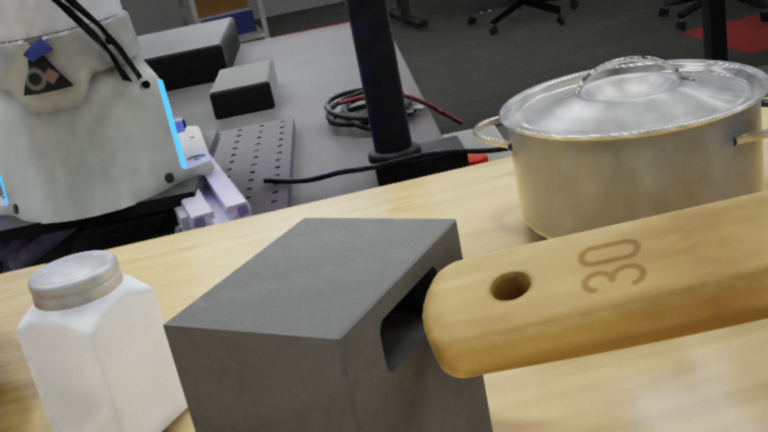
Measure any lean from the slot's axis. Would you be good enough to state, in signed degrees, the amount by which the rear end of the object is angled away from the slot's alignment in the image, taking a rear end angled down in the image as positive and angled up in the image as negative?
-14°
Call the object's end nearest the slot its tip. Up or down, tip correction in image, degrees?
Up 14°
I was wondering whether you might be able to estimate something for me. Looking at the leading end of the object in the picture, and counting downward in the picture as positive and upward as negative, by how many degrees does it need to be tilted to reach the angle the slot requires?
-14°
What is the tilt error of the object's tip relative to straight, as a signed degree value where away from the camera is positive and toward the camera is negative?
-12°
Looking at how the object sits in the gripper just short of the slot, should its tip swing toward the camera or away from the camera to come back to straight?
Its tip should swing 12° away from the camera.
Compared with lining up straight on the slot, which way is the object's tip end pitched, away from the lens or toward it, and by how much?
Toward the lens, 12°
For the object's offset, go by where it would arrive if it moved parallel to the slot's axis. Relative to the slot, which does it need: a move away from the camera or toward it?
away
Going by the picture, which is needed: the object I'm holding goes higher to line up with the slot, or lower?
higher
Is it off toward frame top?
No
